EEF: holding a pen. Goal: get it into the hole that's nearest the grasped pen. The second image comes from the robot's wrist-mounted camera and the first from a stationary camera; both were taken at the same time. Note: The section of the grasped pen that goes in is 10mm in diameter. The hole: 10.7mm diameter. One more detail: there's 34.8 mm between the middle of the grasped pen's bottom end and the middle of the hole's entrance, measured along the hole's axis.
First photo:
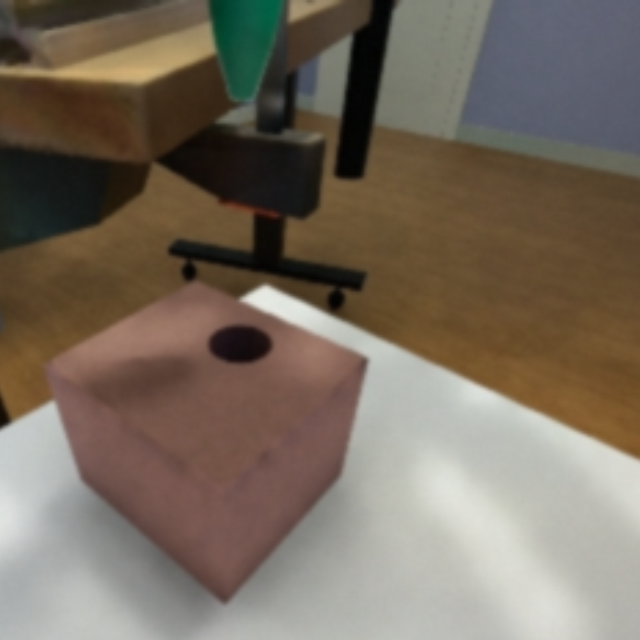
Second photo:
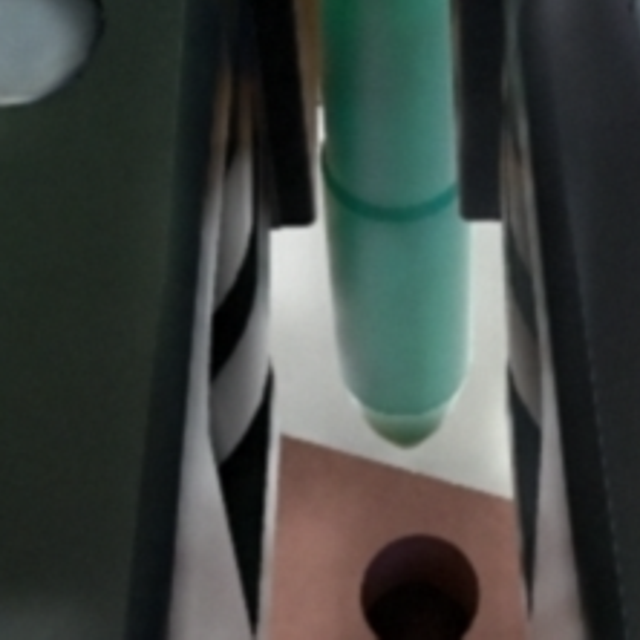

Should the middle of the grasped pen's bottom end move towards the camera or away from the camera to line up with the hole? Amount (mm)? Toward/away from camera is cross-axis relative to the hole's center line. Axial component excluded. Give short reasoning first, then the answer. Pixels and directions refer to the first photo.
The first photo: leading end at (242, 100), hole at (240, 343)
The second photo: leading end at (406, 431), hole at (420, 594)
Let g be the gap along the axis, d the offset away from the first photo's camera, and s the offset to the right in the first photo
s ≈ -0.1 mm
In the first photo it looks 30.4 mm out along the axis: 0.81 g + 0.59 d = 30.4
In the second photo it looks 11.9 mm out along the axis: 0.25 g + 0.86 d + 0.45 s = 11.9
Solving: g = 34.8 mm, d = 3.8 mm
Final answer: Towards, 3.8 mm
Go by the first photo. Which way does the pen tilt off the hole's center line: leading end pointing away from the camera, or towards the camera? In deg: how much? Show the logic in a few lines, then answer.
If it were straight, the pen would be seen about 79° from end-on
It's seen about 85° from end-on
Its top leans 85 - 79 = 6° away from the camera, so its leading end points towards the camera
Final answer: Towards, 6 deg
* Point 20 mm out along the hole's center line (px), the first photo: (241, 227)
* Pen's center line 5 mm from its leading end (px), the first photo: (243, 51)
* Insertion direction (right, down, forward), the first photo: [0.02, 0.74, 0.67]
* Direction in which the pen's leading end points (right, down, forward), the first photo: [0.00, 0.81, 0.58]
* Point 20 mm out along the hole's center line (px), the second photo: (424, 531)
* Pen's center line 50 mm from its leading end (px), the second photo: (393, 87)
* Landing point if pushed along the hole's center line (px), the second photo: (401, 552)
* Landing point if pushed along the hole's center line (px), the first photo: (239, 329)
